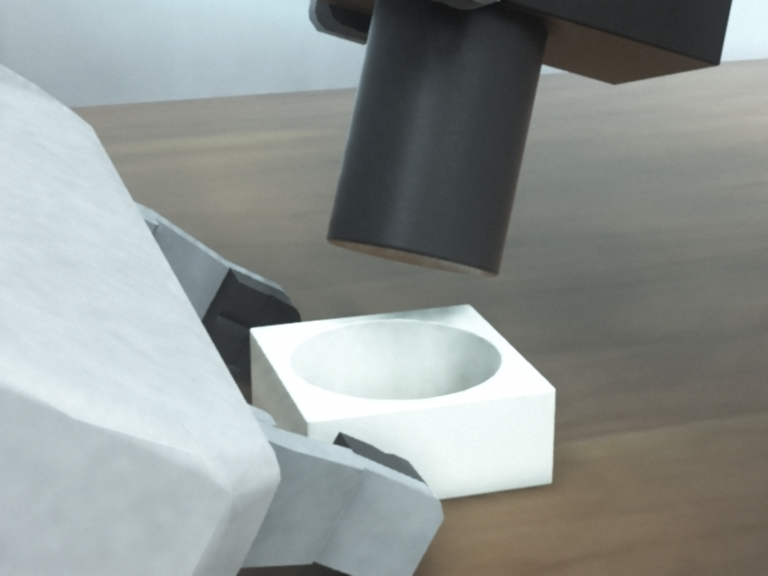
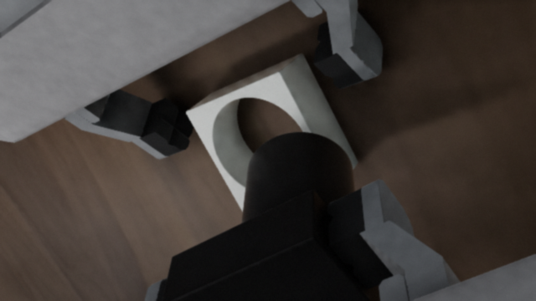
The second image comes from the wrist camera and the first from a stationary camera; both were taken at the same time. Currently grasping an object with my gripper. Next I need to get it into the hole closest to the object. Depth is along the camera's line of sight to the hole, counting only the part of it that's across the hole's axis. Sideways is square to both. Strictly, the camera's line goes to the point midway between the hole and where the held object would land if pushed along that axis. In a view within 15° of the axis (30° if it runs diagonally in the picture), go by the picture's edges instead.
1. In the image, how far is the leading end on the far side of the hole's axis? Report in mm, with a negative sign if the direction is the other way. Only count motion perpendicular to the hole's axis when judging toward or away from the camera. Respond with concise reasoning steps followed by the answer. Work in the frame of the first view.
The first view: leading end at (411, 259), hole at (395, 357)
The second view: leading end at (300, 174), hole at (259, 148)
Let g be the gap along the axis, d the offset away from the first view's camera, and s the offset to the right in the first view
s ≈ 3.2 mm
In the first view it looks 19.9 mm out along the axis: 0.93 g + 0.38 d = 19.9
In the second view it looks -3.7 mm out along the axis: 0.64 g - 0.61 d + 0.47 s = -3.7
Solving: g = 12.5 mm, d = 21.7 mm
Final answer: +21.7
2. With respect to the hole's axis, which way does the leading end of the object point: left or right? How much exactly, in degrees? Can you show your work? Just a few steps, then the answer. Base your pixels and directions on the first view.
Leading end at (411, 259)
50 mm back along its center line: (461, 20)
If it were straight, that would be at (412, 13)
The difference has a component of 50.4 px right
At about 5.03 px/mm, that's 50.4 / 5.03 = 10.0 mm
Its tail end leans asin(10.0 / 50) = 12° that way, so its leading end points left
Final answer: Left, 12 degrees
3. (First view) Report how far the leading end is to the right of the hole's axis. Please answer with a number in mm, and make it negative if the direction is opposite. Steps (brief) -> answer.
Leading end at (411, 259), hole at (395, 357)
Gap along the axis ≈ 12.6 mm
Pushed straight in, it lands at (411, 317)
Its miss has a component of 16.1 px right
Scale that way ≈ 5.0 px/mm
Offset = 16.1 / 5.0 = 3.2 mm
Final answer: +3.2
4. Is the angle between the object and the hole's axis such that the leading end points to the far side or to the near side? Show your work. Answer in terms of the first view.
If it were straight, the object would be seen about 71° from end-on
It's seen about 94° from end-on
Its tail end leans 94 - 71 = 23° to the far side, so its leading end points to the near side
Final answer: Near side
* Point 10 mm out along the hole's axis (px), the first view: (395, 308)
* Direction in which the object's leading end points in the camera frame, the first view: [-0.20, 0.98, -0.04]
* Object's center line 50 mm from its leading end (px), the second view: (299, 286)
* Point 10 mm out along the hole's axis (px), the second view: (247, 161)
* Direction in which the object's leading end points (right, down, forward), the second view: [0.04, -0.59, 0.80]
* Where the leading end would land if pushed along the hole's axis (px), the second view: (314, 157)
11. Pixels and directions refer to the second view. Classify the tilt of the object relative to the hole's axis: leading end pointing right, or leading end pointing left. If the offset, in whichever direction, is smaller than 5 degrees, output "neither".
Left
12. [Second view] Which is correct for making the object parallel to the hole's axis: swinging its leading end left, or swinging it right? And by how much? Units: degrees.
Right, 23 degrees
